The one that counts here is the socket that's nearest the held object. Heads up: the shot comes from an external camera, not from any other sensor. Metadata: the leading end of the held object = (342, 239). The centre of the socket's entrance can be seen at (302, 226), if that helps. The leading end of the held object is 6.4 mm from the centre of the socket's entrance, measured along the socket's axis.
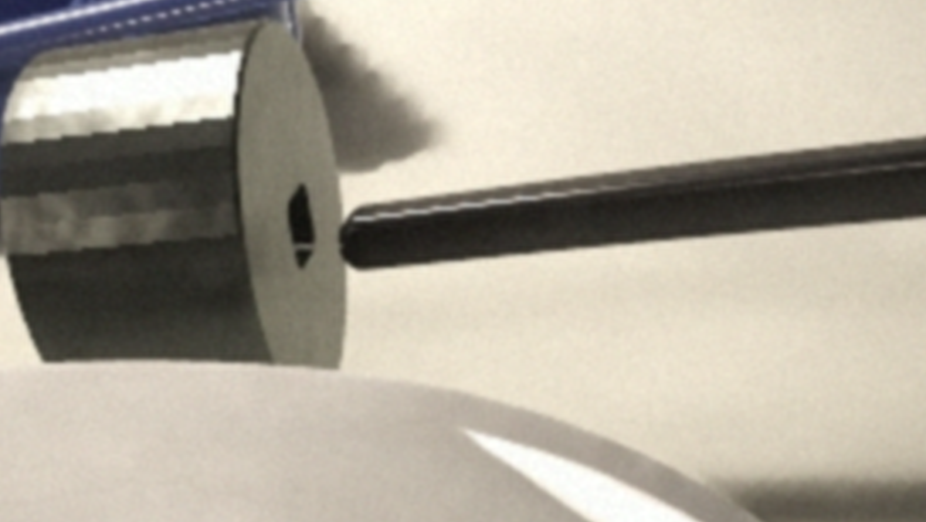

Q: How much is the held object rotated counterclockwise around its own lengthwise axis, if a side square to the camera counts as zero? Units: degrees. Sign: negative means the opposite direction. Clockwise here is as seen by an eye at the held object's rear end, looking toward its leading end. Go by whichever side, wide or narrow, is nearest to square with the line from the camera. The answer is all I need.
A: 14.1
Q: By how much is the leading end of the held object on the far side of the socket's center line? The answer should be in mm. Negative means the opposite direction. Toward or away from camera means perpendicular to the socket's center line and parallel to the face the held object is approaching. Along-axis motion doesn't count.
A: -3.4
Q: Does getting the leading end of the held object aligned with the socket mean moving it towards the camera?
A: No
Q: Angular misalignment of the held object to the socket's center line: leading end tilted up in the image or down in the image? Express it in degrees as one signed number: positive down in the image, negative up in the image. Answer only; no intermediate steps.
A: 0.5
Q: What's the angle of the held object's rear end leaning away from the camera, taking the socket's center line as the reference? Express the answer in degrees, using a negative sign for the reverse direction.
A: 0.5
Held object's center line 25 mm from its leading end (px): (530, 220)
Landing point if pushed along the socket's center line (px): (297, 244)
